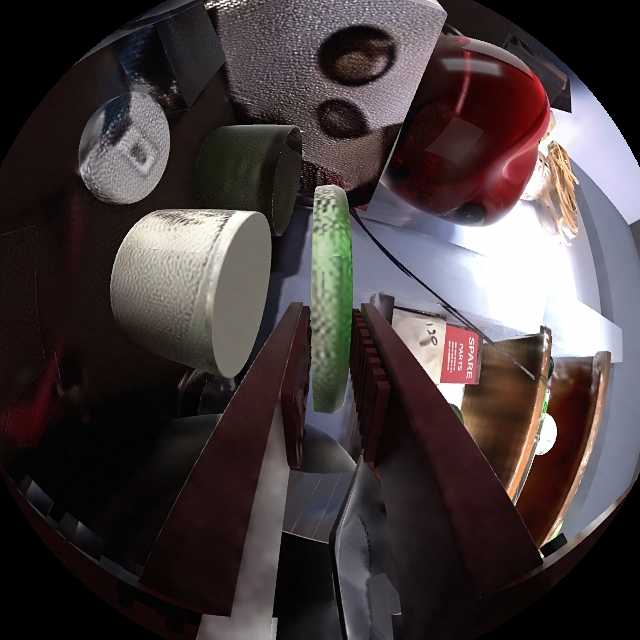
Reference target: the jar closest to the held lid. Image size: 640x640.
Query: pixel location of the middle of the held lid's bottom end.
(316, 299)

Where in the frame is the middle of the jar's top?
(248, 296)

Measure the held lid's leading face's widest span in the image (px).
225

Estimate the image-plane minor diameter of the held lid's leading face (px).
7

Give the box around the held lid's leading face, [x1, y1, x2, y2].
[310, 186, 318, 411]

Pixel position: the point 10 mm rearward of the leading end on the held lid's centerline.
(334, 299)

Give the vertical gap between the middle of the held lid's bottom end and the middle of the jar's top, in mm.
45

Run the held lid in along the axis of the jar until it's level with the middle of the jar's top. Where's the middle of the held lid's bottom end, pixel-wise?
(238, 284)

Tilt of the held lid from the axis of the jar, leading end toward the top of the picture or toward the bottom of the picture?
down

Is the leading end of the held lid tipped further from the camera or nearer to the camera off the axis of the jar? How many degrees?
1° further

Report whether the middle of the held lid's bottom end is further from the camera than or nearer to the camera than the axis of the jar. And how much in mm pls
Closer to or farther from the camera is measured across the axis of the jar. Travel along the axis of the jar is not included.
Hard to tell from this view: somewhere between 29 mm nearer and 19 mm nearer. A closer look or another angle would help.

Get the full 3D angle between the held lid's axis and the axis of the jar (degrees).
11
